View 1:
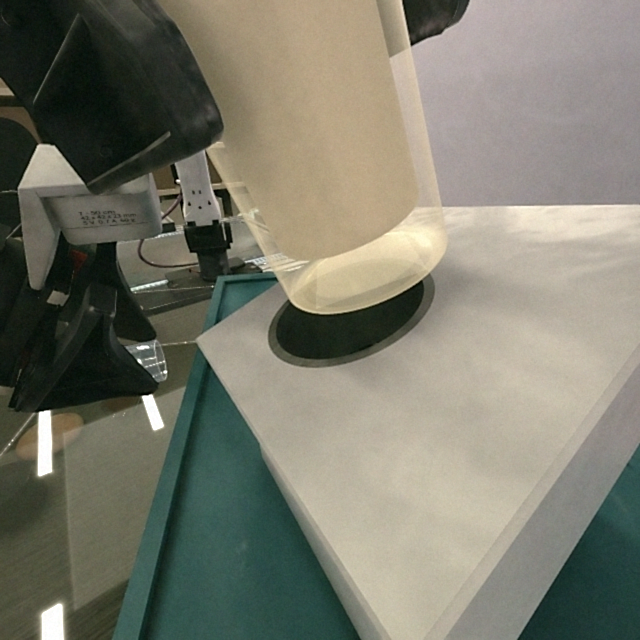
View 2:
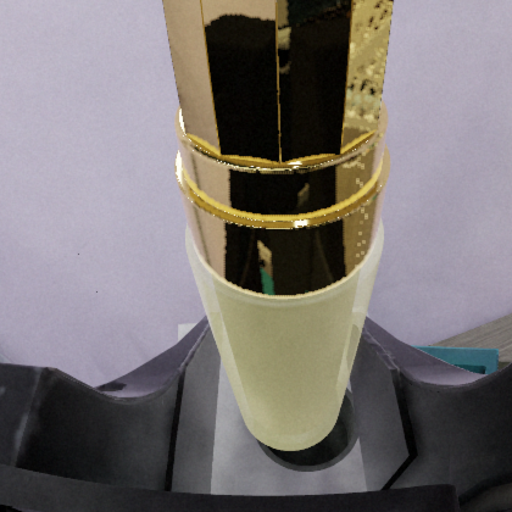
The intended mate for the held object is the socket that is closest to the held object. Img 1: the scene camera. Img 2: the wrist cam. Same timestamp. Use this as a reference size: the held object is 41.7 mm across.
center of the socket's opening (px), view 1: (344, 303)
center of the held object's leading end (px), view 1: (362, 265)
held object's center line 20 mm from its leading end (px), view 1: (334, 189)
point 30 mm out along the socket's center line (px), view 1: (301, 199)
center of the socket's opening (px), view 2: (307, 419)
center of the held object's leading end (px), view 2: (290, 405)
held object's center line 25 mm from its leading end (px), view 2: (289, 383)
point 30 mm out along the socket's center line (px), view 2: (307, 396)
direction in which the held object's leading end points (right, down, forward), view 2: [0.00, 0.65, 0.76]
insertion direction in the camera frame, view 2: [0.01, 0.65, 0.76]
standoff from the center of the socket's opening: 9.1 mm
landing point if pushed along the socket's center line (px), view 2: (290, 411)
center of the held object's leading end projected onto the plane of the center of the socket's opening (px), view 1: (372, 294)

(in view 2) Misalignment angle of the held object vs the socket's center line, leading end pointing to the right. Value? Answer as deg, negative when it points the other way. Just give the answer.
-1
